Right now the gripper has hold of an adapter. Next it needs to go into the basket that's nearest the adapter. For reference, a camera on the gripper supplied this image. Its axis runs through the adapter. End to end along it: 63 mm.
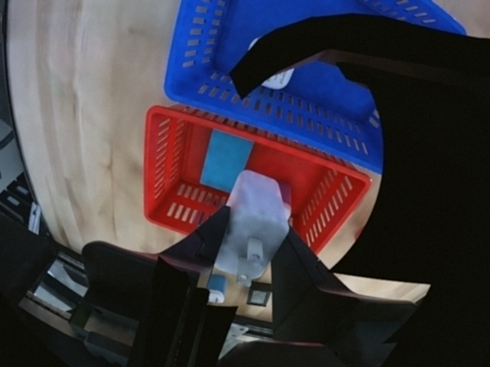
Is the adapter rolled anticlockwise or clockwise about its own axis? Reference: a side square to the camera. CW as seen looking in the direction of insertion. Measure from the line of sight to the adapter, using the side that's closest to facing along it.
Clockwise
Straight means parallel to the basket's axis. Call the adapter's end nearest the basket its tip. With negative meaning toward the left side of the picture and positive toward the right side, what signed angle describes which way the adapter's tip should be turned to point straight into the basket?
+5.1°
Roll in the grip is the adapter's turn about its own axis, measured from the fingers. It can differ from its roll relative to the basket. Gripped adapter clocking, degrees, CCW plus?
-5.2°
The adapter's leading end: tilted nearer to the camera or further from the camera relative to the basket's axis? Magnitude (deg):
Further, 13.4 deg
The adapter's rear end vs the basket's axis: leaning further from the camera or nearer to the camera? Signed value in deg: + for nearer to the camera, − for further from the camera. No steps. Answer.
13.4
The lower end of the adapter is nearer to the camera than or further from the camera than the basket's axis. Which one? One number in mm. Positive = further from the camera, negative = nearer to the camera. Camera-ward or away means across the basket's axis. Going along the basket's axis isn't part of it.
-16.5
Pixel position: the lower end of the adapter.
(249, 200)
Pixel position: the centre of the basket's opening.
(242, 205)
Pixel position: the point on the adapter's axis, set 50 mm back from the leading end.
(249, 254)
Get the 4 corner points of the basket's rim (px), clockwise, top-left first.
(151, 111), (368, 182), (303, 266), (147, 219)
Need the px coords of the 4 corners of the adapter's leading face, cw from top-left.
(242, 166), (281, 181), (256, 230), (220, 218)
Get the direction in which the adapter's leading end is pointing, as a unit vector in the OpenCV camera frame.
[0.02, -0.42, 0.91]
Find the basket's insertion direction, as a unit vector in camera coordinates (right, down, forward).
[0.14, -0.60, 0.79]
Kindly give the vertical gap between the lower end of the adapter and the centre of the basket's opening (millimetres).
12.6 mm
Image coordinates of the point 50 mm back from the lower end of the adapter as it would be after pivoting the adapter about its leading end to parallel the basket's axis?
(236, 268)
